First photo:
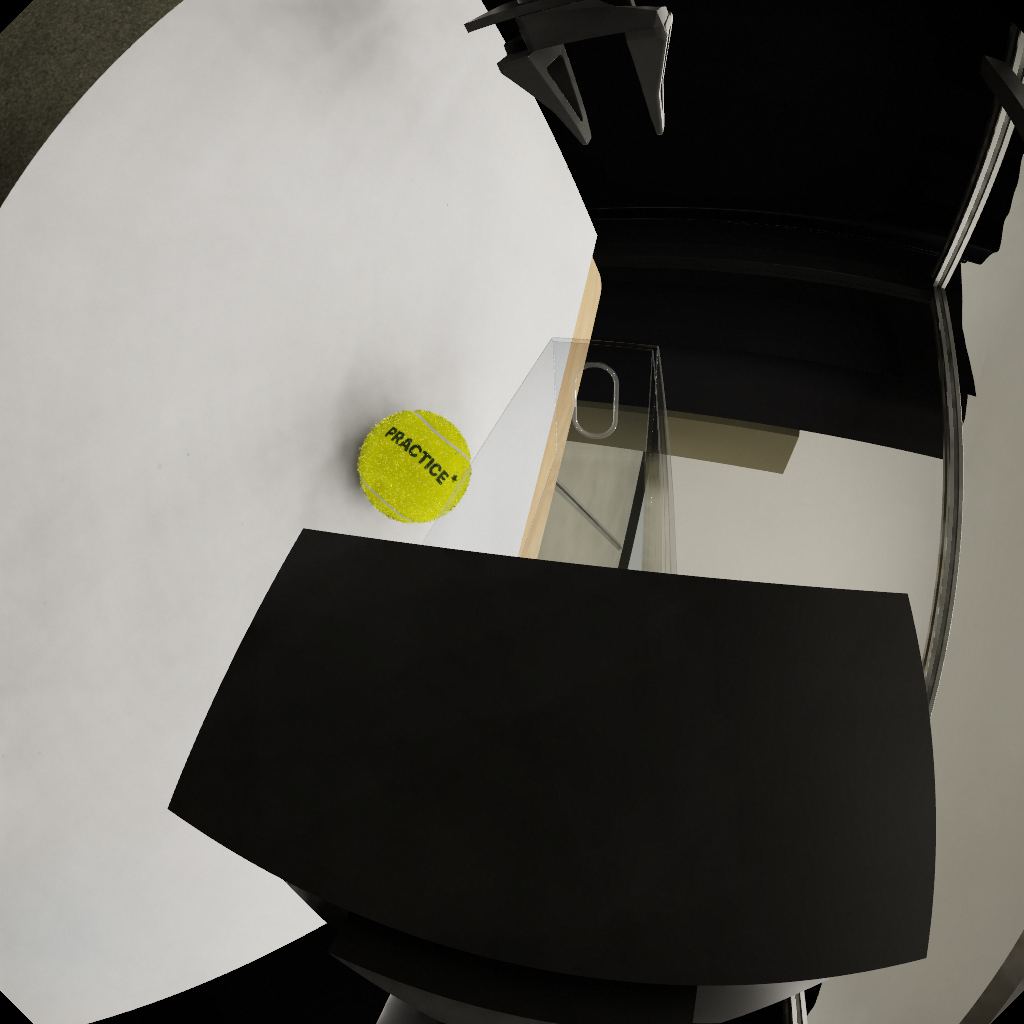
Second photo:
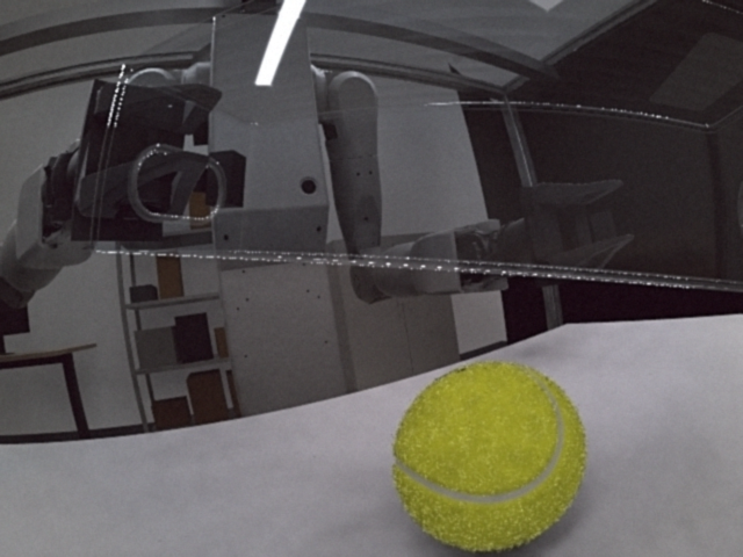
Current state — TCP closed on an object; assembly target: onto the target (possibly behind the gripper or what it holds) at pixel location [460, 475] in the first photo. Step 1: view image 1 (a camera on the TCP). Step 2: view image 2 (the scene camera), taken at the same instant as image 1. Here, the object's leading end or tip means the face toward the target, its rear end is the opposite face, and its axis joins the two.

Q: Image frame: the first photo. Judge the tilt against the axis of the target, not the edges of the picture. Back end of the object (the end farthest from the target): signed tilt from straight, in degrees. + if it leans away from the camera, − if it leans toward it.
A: 13°
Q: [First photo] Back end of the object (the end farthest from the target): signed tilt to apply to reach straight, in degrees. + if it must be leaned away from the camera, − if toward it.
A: -13°
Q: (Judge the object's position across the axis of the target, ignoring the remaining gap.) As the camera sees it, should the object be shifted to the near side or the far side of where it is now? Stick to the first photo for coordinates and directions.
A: the near side
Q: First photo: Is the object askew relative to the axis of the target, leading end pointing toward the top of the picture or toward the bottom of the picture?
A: Down
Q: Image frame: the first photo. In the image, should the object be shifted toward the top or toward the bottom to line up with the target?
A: Toward the top
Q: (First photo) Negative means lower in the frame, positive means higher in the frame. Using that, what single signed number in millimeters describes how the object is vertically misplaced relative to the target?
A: -2.4 mm
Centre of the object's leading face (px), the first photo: [515, 489]
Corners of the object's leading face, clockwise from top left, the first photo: [553, 334], [556, 455], [449, 757], [390, 592]
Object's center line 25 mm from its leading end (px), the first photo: [562, 492]
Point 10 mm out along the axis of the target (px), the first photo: [476, 477]
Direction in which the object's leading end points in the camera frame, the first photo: [-0.97, -0.09, 0.23]
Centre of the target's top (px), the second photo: [479, 367]
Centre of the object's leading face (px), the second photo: [464, 265]
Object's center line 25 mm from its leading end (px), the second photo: [467, 184]
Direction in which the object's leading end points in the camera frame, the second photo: [-0.04, 1.00, 0.07]
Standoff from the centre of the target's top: 33.0 mm
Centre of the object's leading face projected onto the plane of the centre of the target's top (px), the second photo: [479, 370]
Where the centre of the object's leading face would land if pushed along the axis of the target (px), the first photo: [462, 479]
